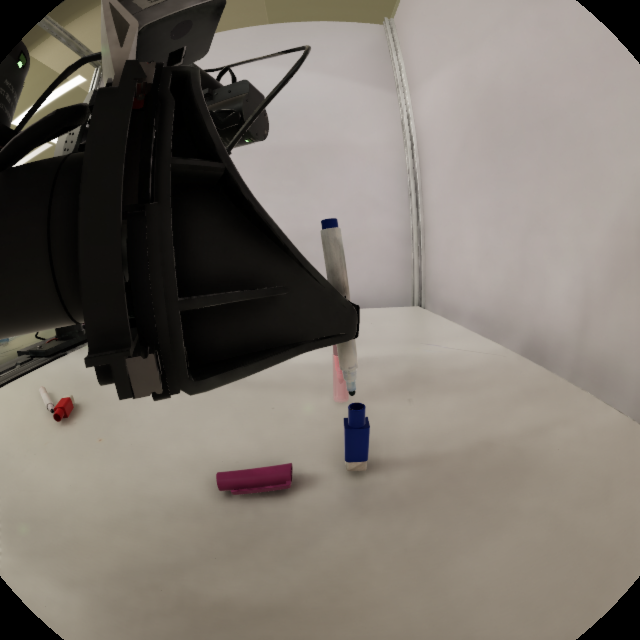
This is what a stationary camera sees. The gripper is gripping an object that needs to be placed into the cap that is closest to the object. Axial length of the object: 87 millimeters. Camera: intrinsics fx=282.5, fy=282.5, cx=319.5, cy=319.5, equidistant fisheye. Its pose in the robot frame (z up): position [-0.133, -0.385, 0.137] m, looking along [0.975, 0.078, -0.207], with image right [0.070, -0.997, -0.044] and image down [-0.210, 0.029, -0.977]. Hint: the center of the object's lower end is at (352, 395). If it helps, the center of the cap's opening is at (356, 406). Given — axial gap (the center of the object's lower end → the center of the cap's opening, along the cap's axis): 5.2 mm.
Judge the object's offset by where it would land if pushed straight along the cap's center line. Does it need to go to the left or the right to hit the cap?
right
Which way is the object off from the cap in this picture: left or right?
left
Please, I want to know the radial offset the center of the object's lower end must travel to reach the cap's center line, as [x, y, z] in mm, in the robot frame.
[-2.4, -2.1, 0.0]
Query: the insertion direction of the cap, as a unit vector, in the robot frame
[0.00, 0.00, -1.00]
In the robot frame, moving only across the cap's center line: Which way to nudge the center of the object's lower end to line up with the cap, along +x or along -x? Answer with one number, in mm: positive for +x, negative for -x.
-2
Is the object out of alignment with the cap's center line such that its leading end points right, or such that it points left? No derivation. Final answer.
Right
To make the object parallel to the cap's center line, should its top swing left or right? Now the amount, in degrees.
Right, 6 degrees
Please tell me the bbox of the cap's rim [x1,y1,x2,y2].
[349, 403, 364, 410]
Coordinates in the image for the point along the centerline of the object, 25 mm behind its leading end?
(346, 349)
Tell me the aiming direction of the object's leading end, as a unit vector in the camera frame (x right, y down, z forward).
[0.14, 0.97, 0.19]
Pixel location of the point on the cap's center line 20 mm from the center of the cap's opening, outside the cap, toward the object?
(356, 370)
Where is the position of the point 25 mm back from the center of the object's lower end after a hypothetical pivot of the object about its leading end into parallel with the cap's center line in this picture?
(352, 349)
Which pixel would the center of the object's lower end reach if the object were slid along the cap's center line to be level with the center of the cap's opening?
(352, 404)
